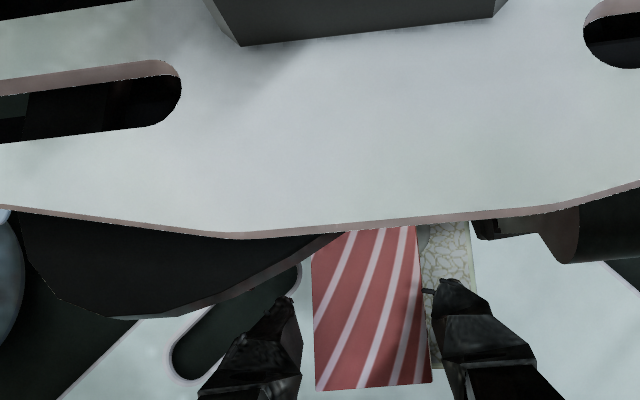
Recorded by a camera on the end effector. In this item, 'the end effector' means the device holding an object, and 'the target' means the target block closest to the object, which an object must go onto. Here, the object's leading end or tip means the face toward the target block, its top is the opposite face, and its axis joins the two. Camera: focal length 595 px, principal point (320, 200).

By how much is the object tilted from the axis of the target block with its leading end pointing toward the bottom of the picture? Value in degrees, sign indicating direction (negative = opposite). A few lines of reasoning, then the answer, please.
Leading end at (367, 229)
10 mm back along its center line: (361, 217)
If it were straight, that would be at (362, 221)
The difference has a component of 4.0 px toward the top of the picture
At about 4.19 px/mm, that's 4.0 / 4.19 = 1.0 mm
Its top leans asin(1.0 / 10) = 6° that way, so its leading end points toward the bottom of the picture
So: 6
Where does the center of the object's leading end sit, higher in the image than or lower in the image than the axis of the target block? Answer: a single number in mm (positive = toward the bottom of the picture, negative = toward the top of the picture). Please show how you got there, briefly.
Leading end at (367, 229), target block at (399, 229)
Gap along the axis ≈ 7.7 mm
Pushed straight on, it lands at (370, 235)
Its miss has a component of 5.1 px toward the bottom of the picture
Scale that way ≈ 3.78 px/mm
Offset = 5.1 / 3.78 = 1.3 mm
So: 1.3
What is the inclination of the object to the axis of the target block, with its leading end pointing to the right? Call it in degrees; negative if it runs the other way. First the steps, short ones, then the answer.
Leading end at (367, 229)
10 mm back along its center line: (361, 217)
If it were straight, that would be at (362, 221)
The difference has a component of 0.5 px to the left
At about 4.27 px/mm, that's 0.5 / 4.27 = 0.1 mm
Its top leans asin(0.1 / 10) = 1° that way, so its leading end points to the right
So: 1
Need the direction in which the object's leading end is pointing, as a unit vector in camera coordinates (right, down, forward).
[0.20, 0.33, 0.92]
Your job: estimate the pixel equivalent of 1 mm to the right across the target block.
3.9
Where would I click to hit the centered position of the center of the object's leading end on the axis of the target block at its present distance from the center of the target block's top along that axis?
(397, 223)
